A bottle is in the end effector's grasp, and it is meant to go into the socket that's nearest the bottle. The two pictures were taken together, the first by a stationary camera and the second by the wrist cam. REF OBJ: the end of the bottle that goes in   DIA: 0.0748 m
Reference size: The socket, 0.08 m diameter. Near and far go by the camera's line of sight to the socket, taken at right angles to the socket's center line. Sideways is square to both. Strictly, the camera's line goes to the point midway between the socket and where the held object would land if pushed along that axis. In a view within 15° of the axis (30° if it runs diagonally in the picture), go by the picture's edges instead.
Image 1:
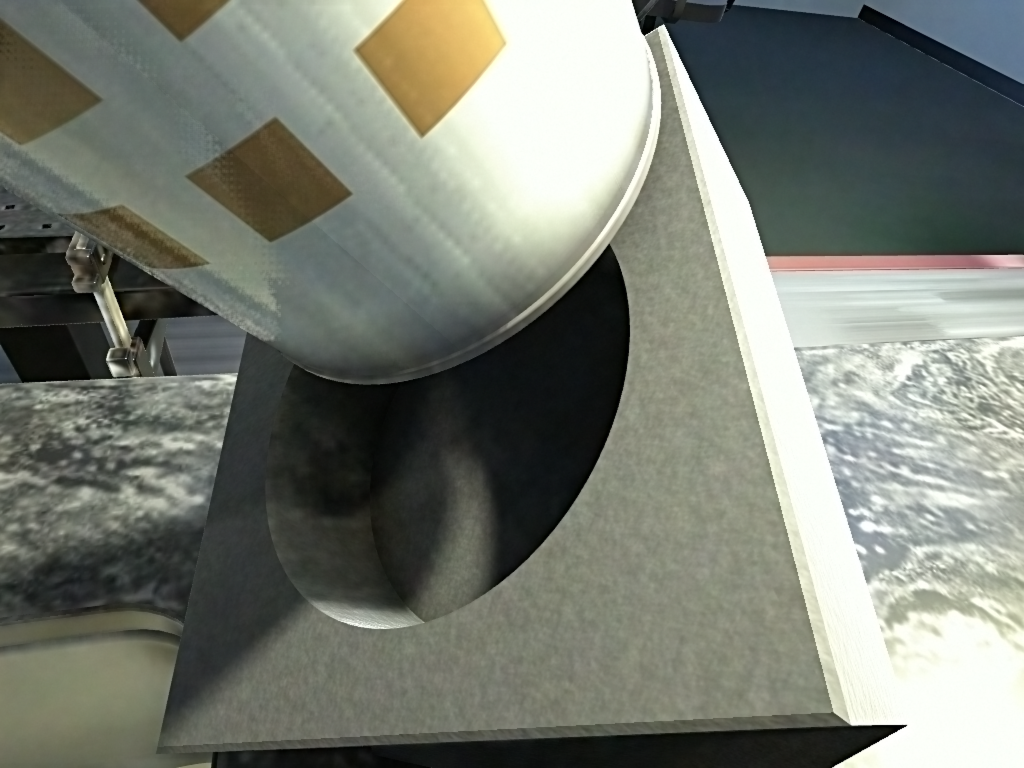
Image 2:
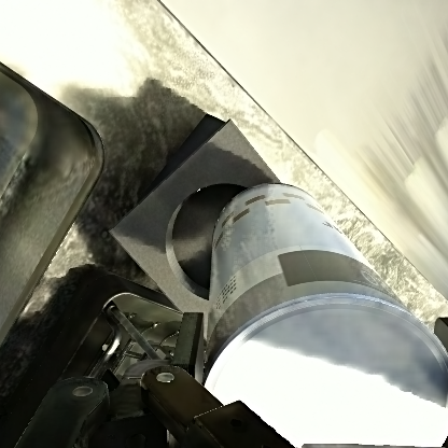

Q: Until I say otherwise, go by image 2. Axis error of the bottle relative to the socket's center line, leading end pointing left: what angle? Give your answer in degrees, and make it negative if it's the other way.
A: 3
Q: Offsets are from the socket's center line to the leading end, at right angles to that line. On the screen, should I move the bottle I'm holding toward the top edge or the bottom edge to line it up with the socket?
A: bottom
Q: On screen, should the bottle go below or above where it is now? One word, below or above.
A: below
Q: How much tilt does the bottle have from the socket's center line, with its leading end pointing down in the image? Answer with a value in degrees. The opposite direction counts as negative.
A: -8
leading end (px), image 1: (430, 172)
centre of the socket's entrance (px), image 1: (416, 382)
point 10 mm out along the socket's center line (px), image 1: (375, 358)
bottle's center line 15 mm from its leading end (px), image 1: (373, 102)
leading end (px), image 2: (271, 243)
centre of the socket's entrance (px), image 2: (224, 245)
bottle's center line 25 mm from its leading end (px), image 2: (275, 255)
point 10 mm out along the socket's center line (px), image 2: (223, 247)
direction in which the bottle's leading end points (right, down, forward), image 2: [0.01, -0.41, 0.91]
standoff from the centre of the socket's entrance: 16.9 mm
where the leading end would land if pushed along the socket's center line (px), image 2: (270, 239)
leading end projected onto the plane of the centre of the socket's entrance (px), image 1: (491, 232)
